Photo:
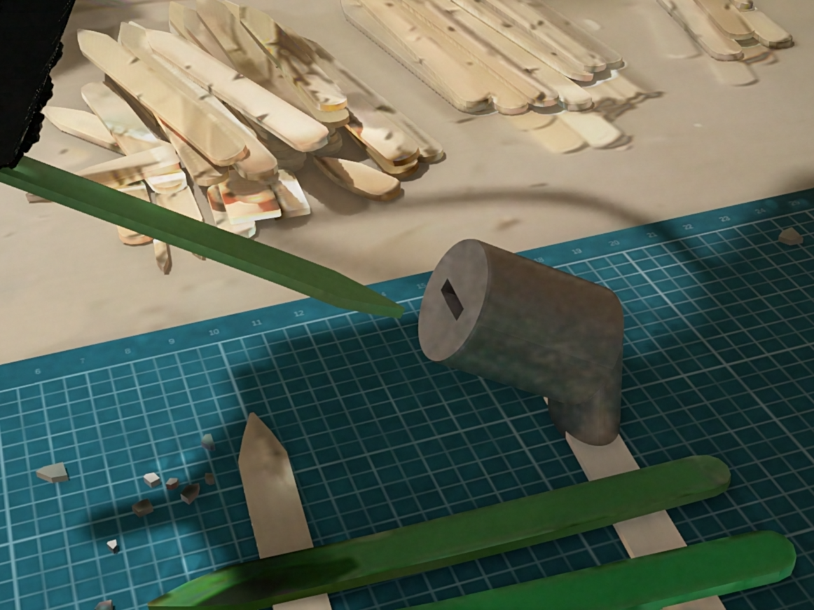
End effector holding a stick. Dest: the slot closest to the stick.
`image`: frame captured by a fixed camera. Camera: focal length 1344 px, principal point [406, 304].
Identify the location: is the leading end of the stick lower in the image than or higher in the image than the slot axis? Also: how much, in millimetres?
lower, 5.3 mm
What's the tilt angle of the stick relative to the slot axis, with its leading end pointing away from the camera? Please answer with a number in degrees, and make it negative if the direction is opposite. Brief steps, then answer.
If it were straight, the stick would be seen about 64° from end-on
It's seen about 65° from end-on
Its rear end leans 65 - 64 = 1° away from the camera, so its leading end points toward the camera
=> -1
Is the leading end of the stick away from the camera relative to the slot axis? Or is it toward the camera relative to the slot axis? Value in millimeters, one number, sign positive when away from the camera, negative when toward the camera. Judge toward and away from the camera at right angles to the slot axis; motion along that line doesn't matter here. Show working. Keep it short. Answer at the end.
Leading end at [402, 313], slot at [451, 299]
Gap along the axis ≈ 5.7 mm
Pushed straight in, it lands at [428, 321]
Its miss has a component of 15.5 px away from the camera
Scale that way ≈ 2.43 px/mm
Offset = 15.5 / 2.43 = 6.4 mm
=> 6.4
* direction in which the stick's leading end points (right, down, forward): [0.85, 0.31, 0.42]
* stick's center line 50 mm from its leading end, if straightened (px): [154, 231]
